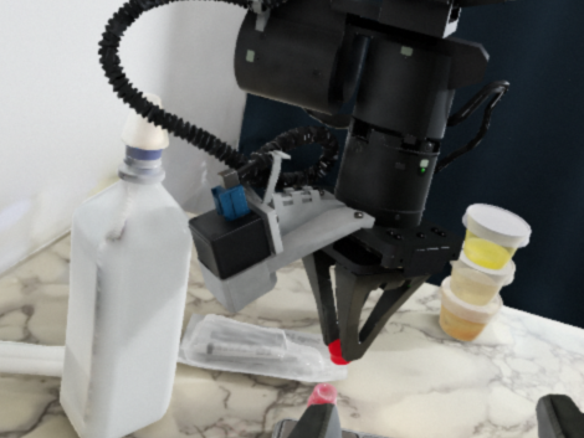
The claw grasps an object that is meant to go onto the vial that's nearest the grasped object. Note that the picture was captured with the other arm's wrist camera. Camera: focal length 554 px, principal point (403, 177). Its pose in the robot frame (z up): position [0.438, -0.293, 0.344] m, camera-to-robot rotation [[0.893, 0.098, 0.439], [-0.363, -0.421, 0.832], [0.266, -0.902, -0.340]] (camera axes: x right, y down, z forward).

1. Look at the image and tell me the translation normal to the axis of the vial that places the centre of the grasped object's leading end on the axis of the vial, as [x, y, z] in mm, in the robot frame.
[-9.5, -9.5, 0.0]
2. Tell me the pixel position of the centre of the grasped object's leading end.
(342, 357)
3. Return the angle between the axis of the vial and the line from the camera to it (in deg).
48 deg
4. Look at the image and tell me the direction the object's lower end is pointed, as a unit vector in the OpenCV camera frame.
[-0.04, 0.92, 0.40]
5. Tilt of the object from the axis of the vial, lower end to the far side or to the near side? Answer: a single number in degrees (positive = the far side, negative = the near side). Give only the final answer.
4
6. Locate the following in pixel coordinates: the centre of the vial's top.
(325, 390)
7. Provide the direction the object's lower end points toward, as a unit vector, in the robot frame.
[0.23, -0.04, -0.97]
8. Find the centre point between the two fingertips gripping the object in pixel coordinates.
(341, 351)
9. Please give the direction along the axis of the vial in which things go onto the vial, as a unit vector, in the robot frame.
[0.00, 0.00, -1.00]
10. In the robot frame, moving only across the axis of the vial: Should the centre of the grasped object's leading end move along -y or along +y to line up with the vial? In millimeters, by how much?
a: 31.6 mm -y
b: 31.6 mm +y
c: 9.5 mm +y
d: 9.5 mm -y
d
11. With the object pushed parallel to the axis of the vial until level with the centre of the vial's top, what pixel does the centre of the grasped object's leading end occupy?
(335, 379)
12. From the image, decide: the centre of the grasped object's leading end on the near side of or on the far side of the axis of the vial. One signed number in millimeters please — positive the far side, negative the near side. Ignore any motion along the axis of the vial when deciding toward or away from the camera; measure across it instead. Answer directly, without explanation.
12.8
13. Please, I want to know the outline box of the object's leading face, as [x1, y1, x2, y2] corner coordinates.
[330, 348, 354, 365]
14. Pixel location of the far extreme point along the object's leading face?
(344, 348)
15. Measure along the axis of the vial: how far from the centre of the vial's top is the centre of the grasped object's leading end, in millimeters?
19.5 mm
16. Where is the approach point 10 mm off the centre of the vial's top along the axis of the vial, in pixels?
(329, 379)
